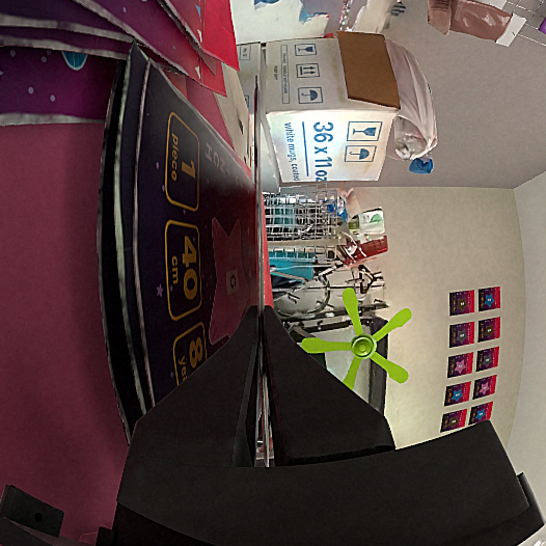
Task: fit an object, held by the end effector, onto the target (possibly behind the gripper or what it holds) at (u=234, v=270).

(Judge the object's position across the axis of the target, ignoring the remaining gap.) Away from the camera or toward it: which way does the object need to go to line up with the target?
toward
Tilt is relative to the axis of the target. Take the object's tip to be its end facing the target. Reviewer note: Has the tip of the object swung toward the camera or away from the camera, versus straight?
The tip has swung 8° toward the camera.
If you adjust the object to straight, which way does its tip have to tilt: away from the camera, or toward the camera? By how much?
Away from the camera, 8 degrees
